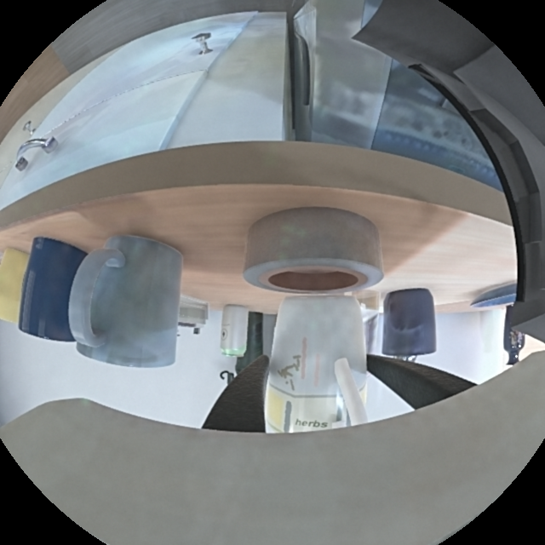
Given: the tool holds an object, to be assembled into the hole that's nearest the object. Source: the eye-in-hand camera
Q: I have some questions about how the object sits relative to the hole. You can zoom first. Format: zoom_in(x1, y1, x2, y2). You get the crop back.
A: zoom_in(180, 210, 420, 450)
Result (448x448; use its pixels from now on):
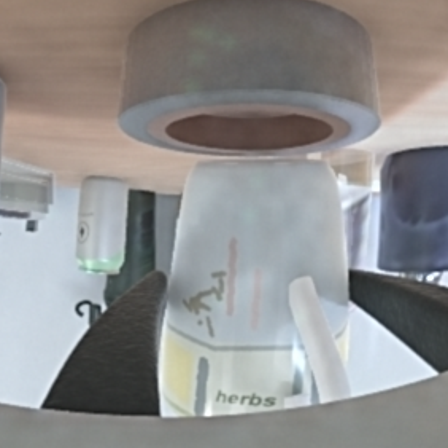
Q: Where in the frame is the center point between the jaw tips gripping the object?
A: [254, 280]
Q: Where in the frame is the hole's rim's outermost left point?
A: [166, 134]
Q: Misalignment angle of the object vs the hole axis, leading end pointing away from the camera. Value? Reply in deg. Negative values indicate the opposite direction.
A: -12
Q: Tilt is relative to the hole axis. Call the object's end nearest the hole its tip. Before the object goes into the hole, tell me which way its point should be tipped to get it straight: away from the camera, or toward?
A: Away
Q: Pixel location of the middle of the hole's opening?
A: [249, 134]
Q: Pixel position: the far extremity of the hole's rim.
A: [250, 150]
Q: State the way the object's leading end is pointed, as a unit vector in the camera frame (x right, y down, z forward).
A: [0.00, -1.00, 0.07]
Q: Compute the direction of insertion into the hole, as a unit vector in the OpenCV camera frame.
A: [0.05, -0.96, 0.27]
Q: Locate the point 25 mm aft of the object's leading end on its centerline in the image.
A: [260, 231]
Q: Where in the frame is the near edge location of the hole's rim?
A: [247, 110]
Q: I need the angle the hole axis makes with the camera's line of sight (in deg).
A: 77
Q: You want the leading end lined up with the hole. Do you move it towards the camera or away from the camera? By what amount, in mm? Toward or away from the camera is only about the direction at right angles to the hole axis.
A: Unclear from this view: somewhere between 13.0 mm towards and 3.0 mm towards. A closer look or another angle would help.
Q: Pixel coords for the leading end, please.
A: [261, 160]
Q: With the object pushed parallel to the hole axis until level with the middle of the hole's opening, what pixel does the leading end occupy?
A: [261, 139]
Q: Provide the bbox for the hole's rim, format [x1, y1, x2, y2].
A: [164, 110, 333, 150]
